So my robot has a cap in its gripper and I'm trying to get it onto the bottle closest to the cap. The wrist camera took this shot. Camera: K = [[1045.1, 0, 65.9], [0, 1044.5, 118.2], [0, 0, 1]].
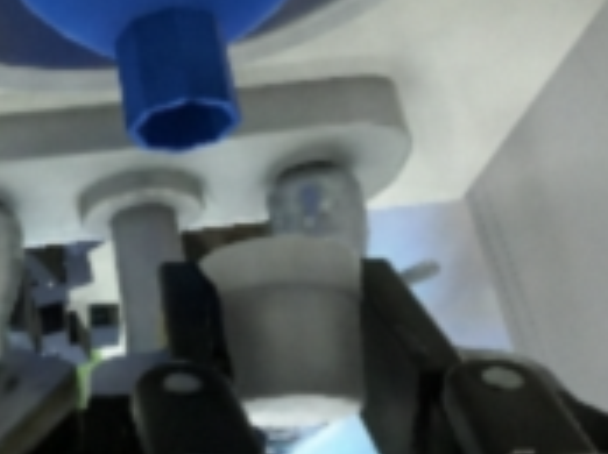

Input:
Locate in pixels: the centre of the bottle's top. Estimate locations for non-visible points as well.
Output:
(184, 126)
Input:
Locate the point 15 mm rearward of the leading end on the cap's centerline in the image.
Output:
(286, 359)
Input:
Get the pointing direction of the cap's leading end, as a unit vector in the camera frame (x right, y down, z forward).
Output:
[0.00, -0.87, 0.49]
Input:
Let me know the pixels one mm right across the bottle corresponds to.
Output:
5.7
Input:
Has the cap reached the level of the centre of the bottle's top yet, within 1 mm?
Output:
No
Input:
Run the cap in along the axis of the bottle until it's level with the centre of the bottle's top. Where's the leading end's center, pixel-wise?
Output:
(242, 107)
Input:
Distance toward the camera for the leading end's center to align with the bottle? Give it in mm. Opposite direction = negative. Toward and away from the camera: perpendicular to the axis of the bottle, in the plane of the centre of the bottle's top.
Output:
-3.0
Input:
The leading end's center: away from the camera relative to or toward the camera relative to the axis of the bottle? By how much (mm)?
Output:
3.0 mm toward
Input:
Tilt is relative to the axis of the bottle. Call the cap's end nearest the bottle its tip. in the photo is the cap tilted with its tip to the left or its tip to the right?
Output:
right
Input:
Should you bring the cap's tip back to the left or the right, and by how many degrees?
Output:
The left, 6°
